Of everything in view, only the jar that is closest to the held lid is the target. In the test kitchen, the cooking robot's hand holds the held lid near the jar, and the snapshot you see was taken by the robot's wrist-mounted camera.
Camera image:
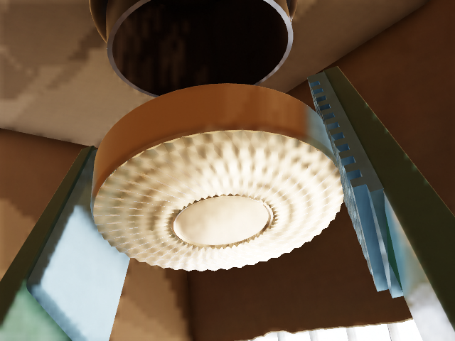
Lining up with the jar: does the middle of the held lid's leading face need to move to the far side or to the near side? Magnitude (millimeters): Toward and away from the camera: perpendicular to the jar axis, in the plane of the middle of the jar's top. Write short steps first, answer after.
Leading end at x=216, y=172, jar at x=201, y=53
Gap along the axis ≈ 31.4 mm
Pushed straight on, it lands at x=202, y=61
Its miss has a component of 8.1 px to the far side
Scale that way ≈ 2.39 px/mm
Offset = 8.1 / 2.39 = 3.4 mm
Answer: 3.4 mm to the near side
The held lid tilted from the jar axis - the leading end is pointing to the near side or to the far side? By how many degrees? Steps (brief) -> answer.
Leading end at x=216, y=172
10 mm back along its center line: x=220, y=208
If it were straight, that would be at x=221, y=213
The difference has a component of 3.5 px to the near side
At about 1.27 px/mm, that's 3.5 / 1.27 = 2.8 mm
Its rear end leans asin(2.8 / 10) = 16° that way, so its leading end points to the far side
Answer: 16° to the far side
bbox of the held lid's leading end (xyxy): [94, 82, 332, 232]
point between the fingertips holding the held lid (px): x=218, y=151
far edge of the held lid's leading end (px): x=223, y=231
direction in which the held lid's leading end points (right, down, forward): [-0.11, -0.79, 0.61]
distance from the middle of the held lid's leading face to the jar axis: 3.4 mm
